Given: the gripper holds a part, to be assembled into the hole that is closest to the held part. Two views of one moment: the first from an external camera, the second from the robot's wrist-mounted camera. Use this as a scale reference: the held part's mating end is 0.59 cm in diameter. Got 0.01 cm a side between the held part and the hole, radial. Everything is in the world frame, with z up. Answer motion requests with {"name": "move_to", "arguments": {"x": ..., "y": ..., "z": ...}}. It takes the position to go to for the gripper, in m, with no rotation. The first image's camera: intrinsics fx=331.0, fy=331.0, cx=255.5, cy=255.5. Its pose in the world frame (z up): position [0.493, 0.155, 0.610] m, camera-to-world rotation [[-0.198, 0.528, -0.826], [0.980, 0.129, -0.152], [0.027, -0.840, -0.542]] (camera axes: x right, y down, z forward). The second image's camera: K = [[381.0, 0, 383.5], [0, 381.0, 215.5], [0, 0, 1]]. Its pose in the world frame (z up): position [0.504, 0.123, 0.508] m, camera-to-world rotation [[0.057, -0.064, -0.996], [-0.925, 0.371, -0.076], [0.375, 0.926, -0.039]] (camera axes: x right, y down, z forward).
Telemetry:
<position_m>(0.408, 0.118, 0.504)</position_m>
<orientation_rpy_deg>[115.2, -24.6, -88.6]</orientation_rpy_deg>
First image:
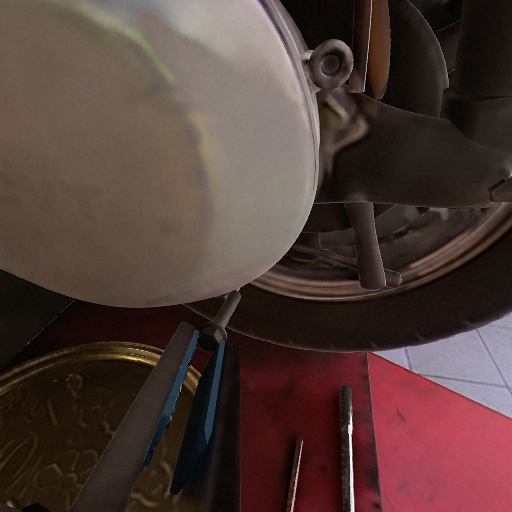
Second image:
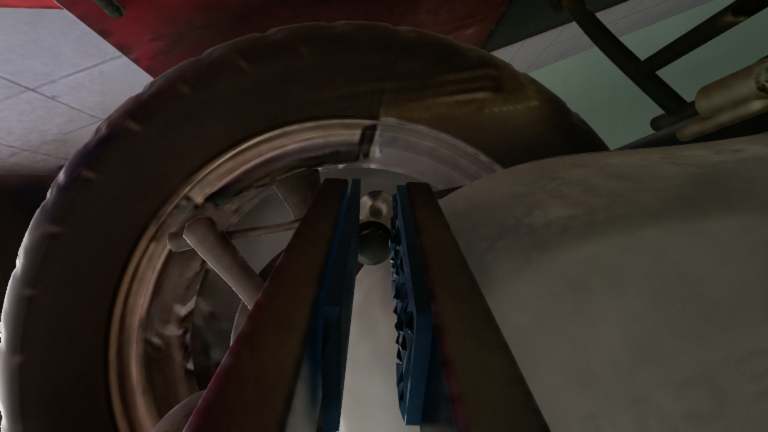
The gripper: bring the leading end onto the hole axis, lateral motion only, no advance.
{"name": "move_to", "arguments": {"x": 0.408, "y": 0.110, "z": 0.500}}
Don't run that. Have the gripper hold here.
{"name": "move_to", "arguments": {"x": 0.408, "y": 0.118, "z": 0.504}}
